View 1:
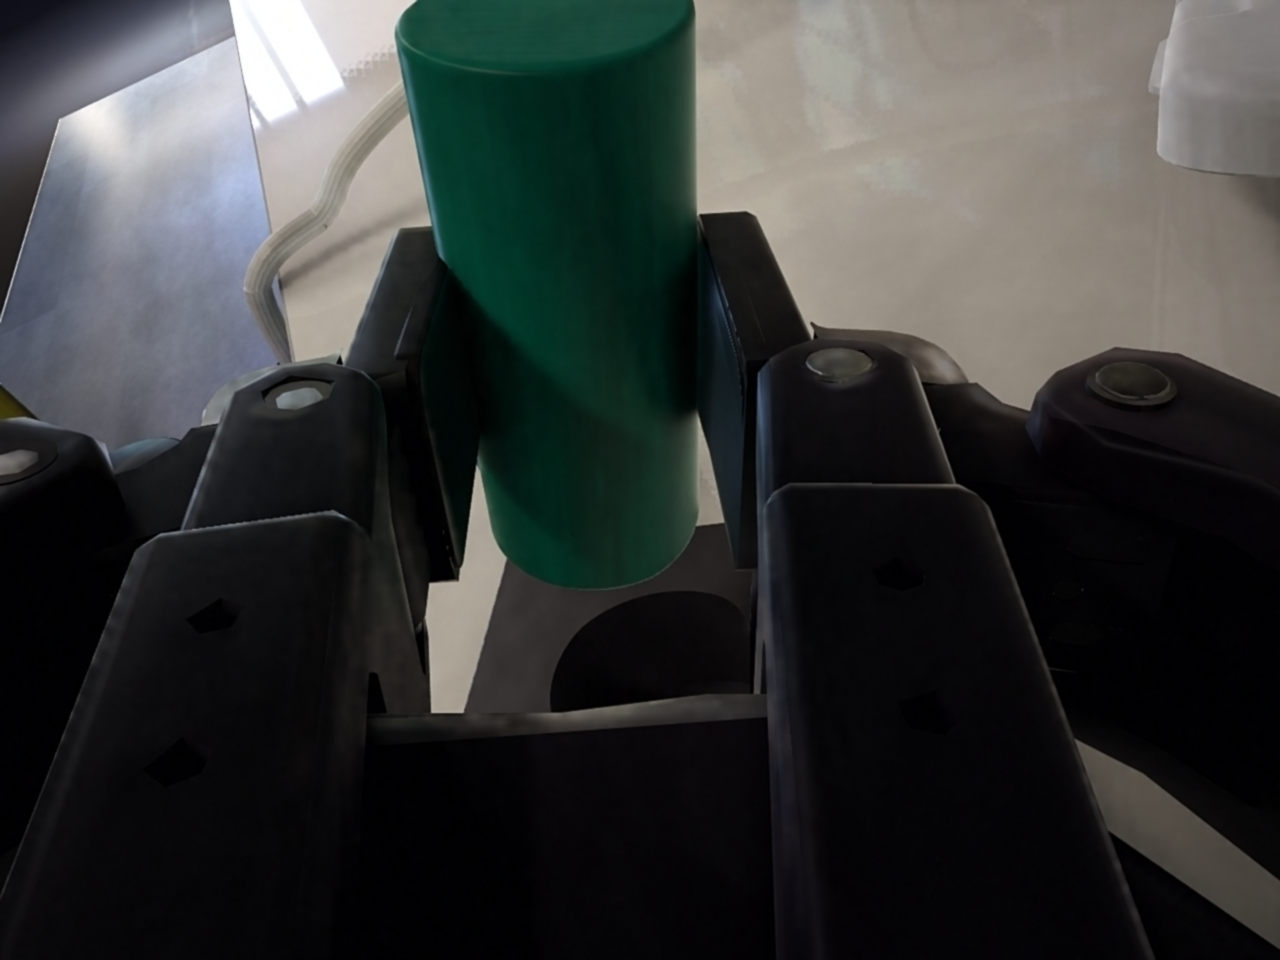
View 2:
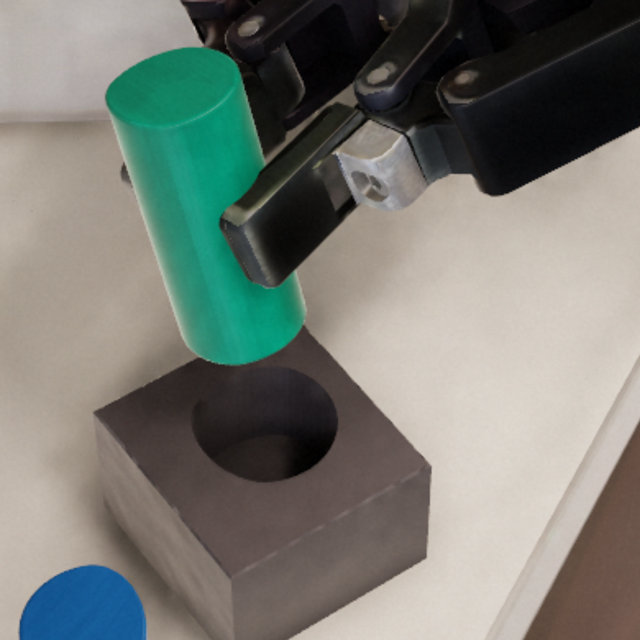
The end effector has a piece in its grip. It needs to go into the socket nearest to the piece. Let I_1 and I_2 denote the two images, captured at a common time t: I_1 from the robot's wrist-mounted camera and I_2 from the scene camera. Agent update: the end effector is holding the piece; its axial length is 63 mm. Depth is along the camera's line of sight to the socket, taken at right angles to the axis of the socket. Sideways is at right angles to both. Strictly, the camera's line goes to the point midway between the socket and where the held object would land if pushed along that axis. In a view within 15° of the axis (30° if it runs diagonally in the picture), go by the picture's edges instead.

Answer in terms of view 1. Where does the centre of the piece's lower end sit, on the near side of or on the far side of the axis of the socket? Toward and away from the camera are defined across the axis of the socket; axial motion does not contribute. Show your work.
View 1: leading end at (597, 513), socket at (652, 675)
View 2: leading end at (244, 324), socket at (265, 422)
Let g be the gap along the axis, d the offset away from view 1's camera, and s the offset to the right in view 1
s ≈ 3.8 mm
In view 1 it looks 21.6 mm out along the axis: 0.63 g + 0.78 d - 0.01 s = 21.6
In view 2 it looks 21.5 mm out along the axis: 0.62 g - 0.7 d + 0.37 s = 21.5
Solving: g = 33.3 mm, d = 0.8 mm
Answer: far side
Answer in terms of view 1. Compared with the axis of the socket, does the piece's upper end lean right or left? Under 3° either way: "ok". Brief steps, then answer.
Leading end at (597, 513)
50 mm back along its center line: (560, 147)
If it were straight, that would be at (424, 178)
The difference has a component of 133.5 px right
At about 10.12 px/mm, that's 133.5 / 10.12 = 13.2 mm
Its upper end leans asin(13.2 / 50) = 15° that way, so its leading end points left
Answer: right
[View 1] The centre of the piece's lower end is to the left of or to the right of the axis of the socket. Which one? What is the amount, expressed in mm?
3.8 mm right
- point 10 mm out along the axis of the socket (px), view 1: (631, 636)
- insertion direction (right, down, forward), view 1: [0.31, 0.68, 0.66]
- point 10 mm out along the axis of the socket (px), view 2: (264, 395)
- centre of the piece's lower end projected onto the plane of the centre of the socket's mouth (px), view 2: (248, 419)
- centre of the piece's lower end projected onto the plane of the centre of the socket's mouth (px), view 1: (672, 659)
